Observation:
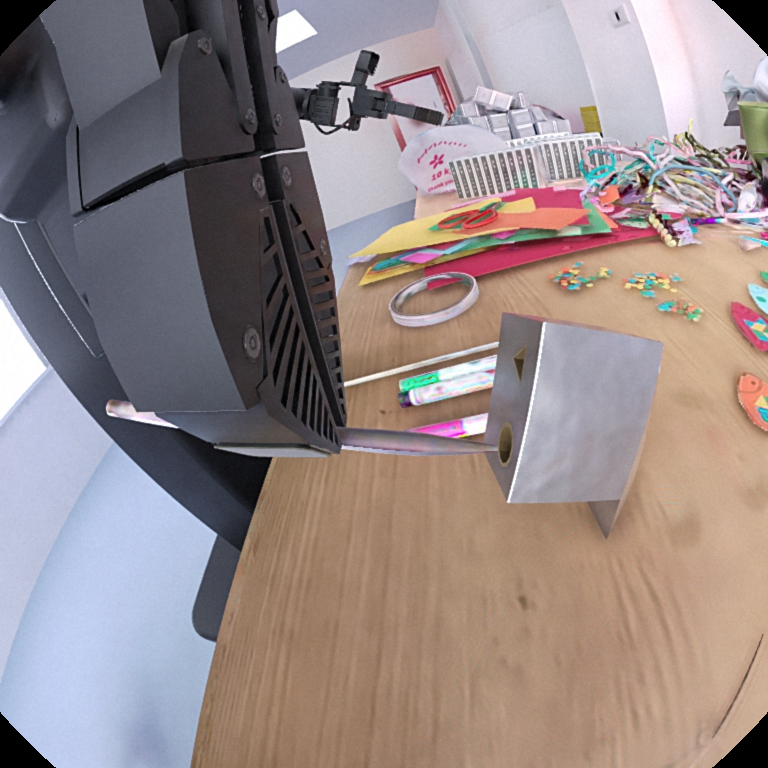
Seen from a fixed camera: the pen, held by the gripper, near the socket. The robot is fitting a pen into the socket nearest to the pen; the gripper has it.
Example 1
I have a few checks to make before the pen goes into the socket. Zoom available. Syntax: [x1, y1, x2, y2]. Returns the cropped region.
[380, 360, 550, 530]
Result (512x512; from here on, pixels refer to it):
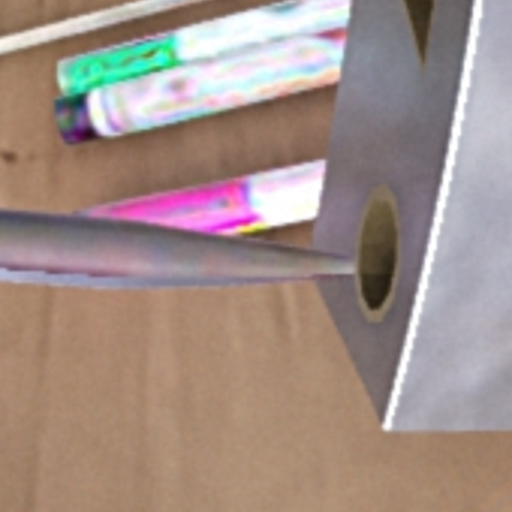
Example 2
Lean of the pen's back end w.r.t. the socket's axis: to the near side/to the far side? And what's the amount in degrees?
far side, 0.1 degrees
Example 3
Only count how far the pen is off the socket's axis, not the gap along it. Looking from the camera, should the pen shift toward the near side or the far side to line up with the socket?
Far side
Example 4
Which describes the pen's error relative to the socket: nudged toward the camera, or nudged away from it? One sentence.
It's nudged toward the camera.
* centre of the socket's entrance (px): (377, 253)
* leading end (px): (351, 266)
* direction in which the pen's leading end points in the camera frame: [1.00, 0.08, -0.03]
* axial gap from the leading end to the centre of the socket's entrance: 4.1 mm
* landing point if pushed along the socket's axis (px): (390, 268)
